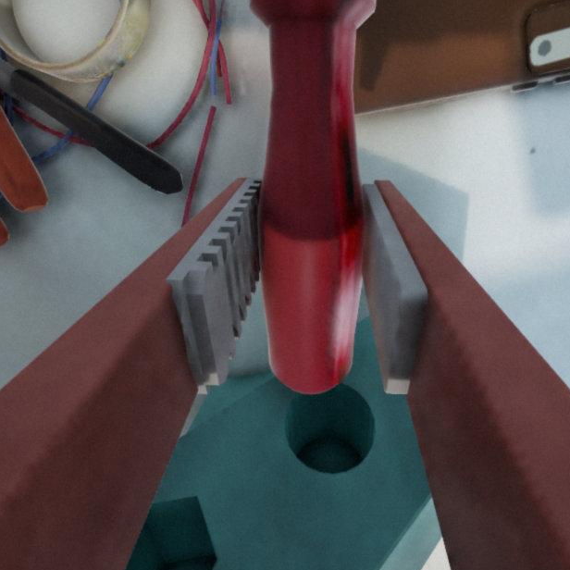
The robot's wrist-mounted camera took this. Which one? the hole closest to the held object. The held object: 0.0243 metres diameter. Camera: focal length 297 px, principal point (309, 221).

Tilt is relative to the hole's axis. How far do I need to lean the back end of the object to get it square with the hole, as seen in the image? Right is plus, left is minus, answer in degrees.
-2°

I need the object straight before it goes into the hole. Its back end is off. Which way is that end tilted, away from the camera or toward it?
Away from the camera.

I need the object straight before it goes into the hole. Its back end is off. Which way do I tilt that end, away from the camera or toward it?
Toward the camera.

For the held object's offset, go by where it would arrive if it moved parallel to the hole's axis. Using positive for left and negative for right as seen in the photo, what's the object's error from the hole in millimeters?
+5.1 mm

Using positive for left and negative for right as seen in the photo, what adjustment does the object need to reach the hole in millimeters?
-5.1 mm

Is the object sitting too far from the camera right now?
Yes

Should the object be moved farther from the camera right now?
No
